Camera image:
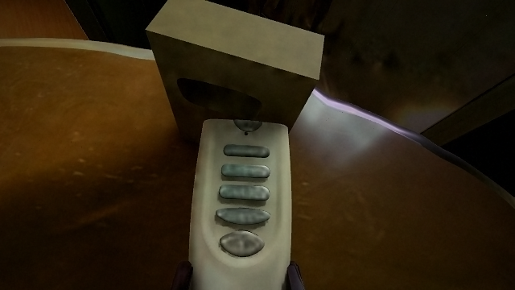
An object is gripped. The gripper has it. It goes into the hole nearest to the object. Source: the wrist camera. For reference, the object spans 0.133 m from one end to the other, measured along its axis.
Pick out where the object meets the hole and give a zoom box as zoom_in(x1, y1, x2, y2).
zoom_in(70, 10, 350, 290)
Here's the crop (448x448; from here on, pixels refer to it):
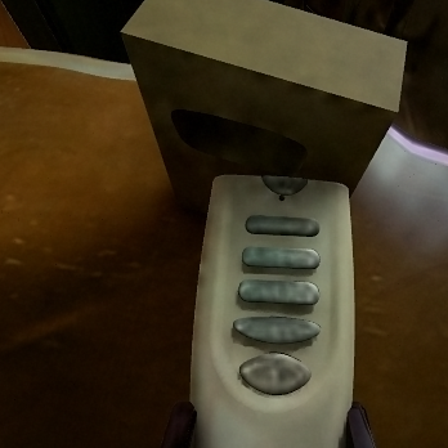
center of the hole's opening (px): [239, 144]
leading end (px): [281, 185]
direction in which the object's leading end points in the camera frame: [0.02, -0.96, 0.29]
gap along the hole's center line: 13 mm
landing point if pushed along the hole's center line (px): [289, 158]
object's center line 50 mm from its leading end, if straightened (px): [239, 319]
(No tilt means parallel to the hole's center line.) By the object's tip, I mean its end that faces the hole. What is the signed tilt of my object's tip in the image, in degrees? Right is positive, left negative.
-14°
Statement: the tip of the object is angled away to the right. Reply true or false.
false
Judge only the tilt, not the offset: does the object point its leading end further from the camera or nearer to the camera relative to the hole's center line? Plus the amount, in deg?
nearer, 8°
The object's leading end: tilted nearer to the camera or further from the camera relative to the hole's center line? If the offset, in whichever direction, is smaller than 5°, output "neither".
nearer
